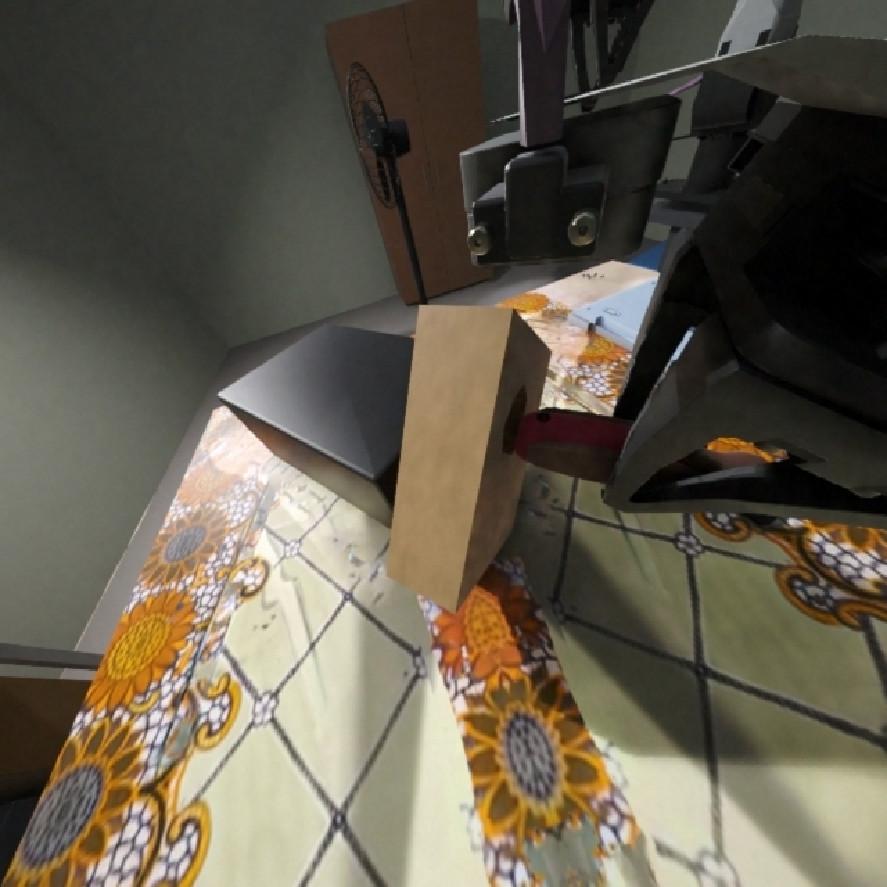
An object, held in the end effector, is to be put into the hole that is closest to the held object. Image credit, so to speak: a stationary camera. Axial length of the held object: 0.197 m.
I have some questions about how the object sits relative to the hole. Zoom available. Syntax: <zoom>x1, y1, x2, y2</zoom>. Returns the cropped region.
<zoom>370, 240, 730, 600</zoom>
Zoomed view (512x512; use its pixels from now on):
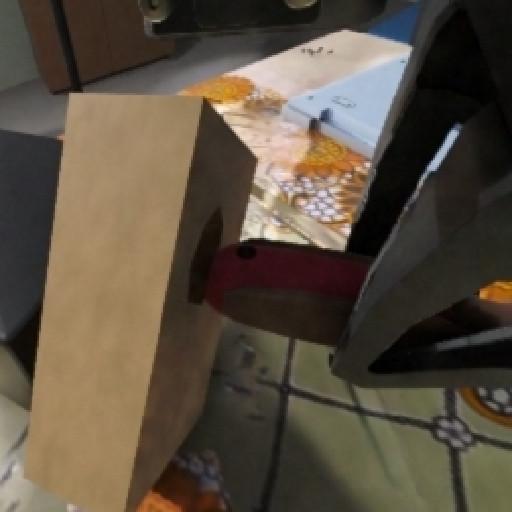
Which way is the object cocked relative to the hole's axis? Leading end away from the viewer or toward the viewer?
Toward
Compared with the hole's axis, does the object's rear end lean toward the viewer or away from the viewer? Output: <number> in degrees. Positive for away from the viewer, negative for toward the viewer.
6
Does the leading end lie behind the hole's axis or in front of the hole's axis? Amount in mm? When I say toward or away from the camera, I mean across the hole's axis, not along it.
Unclear from this view: probably between 6.0 mm in front and 6.0 mm behind. I'd look again from closer, or from another side.
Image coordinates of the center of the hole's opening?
(206, 259)
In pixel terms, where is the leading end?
(208, 276)
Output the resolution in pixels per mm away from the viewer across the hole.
0.7
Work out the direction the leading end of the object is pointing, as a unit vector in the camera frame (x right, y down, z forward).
[-0.92, -0.20, 0.35]
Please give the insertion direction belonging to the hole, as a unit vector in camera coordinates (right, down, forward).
[-0.87, -0.23, 0.44]
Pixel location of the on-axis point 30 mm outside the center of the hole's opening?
(303, 279)
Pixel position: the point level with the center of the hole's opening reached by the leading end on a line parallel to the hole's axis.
(202, 274)
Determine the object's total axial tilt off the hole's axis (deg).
6
